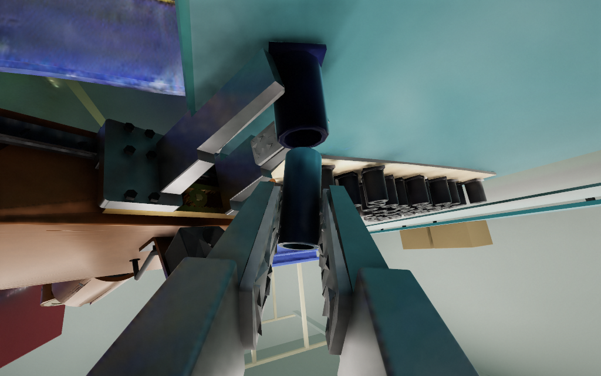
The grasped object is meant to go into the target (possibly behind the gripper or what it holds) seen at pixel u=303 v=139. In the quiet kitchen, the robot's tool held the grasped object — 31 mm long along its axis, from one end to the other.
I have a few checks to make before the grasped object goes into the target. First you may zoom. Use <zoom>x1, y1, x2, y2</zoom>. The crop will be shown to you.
<zoom>210, 130, 370, 290</zoom>
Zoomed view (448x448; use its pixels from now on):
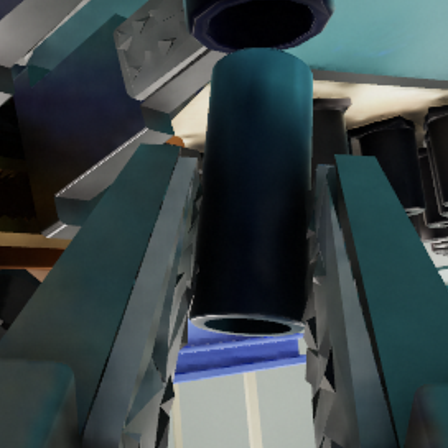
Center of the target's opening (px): (260, 26)
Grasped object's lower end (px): (262, 74)
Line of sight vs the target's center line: 64 deg
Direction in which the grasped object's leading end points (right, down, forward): [0.06, -0.91, 0.41]
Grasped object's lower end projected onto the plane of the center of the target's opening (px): (256, 23)
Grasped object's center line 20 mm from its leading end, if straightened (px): (280, 233)
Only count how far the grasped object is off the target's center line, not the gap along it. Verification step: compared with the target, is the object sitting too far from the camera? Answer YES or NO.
NO
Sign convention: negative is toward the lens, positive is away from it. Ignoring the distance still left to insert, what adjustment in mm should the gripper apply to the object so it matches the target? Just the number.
1
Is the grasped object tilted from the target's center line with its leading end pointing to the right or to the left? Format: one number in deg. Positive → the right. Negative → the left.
8
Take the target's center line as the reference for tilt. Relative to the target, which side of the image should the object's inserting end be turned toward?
Left
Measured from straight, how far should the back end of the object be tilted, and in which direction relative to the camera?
11°, away from the camera
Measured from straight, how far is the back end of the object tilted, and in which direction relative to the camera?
11°, toward the camera
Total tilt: 14 deg
